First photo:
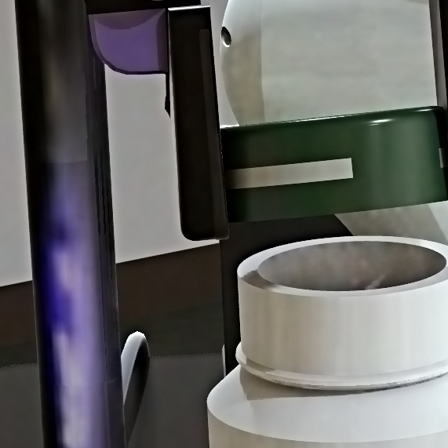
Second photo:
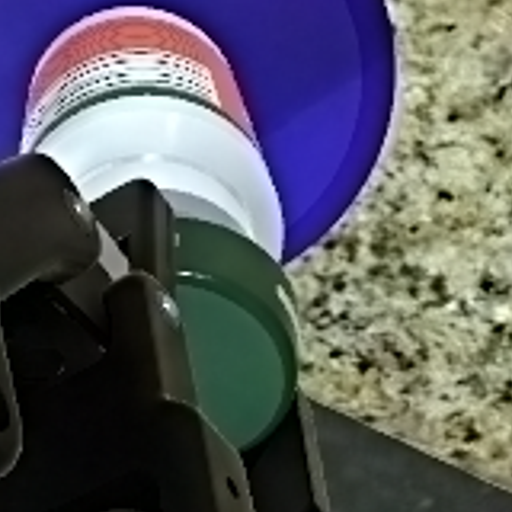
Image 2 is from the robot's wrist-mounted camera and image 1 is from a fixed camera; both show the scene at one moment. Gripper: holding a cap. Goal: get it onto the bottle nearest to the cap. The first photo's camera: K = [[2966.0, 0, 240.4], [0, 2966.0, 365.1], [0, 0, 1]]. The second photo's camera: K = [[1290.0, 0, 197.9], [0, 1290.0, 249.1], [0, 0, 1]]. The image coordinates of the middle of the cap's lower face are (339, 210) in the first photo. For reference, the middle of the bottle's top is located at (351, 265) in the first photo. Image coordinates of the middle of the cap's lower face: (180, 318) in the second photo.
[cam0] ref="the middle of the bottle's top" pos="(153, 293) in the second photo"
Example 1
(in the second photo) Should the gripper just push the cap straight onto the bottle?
Not yet. Tilt the cap's back end 10 degrees right and 8 degrees towards the camera, pivoting on its leading end. Move the cap 3.8 mm left. Then guide it straight on.
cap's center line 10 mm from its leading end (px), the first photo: (333, 148)
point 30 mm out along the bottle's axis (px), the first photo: (344, 85)
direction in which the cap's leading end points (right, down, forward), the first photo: [0.10, 0.99, 0.08]
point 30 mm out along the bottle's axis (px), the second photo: (163, 381)
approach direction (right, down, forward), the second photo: [-0.08, -0.40, 0.91]
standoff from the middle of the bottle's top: 10.3 mm
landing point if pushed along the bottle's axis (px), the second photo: (176, 291)
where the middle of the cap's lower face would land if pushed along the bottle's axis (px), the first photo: (342, 271)

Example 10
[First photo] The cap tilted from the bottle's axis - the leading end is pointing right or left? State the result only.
right

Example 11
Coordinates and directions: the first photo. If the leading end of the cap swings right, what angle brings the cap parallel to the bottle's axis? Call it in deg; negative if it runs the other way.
-3
